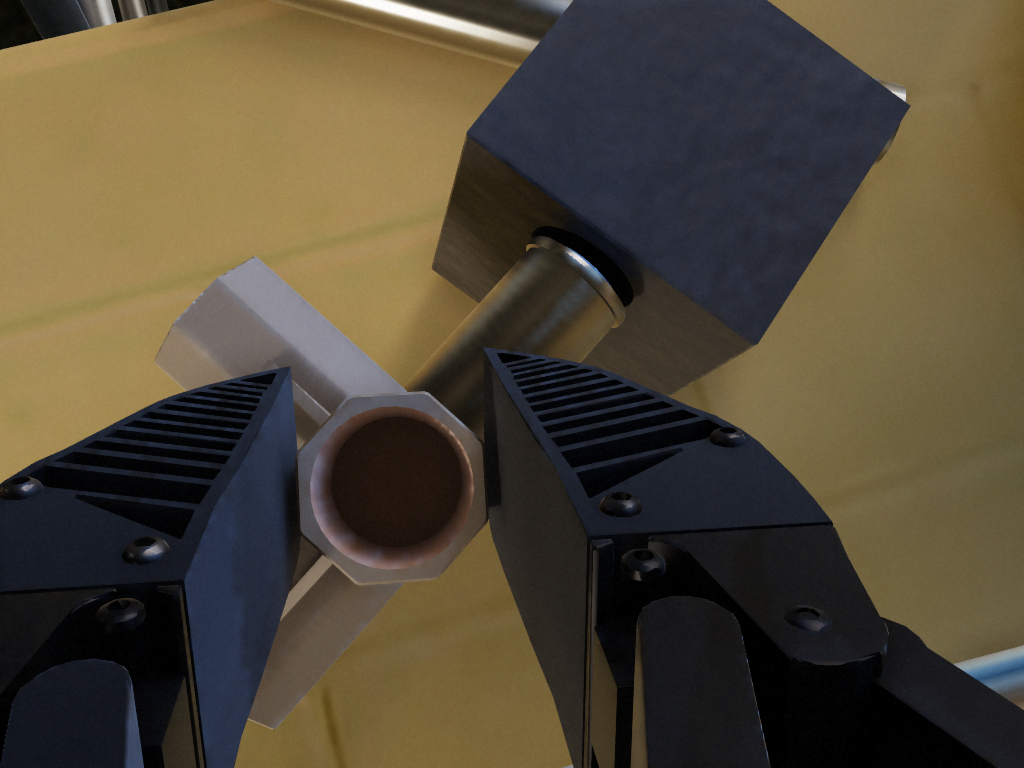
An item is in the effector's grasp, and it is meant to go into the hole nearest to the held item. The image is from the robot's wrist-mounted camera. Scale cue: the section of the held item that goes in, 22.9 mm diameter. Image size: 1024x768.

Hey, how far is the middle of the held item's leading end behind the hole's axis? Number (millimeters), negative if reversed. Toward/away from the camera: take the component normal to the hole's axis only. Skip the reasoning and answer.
-8

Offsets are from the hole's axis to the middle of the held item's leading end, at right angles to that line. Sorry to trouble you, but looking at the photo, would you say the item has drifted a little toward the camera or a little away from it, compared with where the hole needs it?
toward

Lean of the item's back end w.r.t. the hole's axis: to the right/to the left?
Left

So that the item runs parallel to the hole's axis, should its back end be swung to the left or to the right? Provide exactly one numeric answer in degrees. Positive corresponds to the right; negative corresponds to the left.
+6

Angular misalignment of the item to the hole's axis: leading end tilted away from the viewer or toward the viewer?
Toward

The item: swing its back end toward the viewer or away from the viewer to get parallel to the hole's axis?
Toward

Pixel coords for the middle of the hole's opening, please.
(581, 268)

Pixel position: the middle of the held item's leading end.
(588, 267)

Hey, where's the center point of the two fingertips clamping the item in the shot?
(392, 444)

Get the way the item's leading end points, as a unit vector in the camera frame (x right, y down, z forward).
[0.66, -0.74, 0.12]

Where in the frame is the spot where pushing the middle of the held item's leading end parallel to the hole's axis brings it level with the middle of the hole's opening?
(596, 256)

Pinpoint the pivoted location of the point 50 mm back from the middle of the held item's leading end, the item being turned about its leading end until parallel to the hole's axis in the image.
(431, 484)
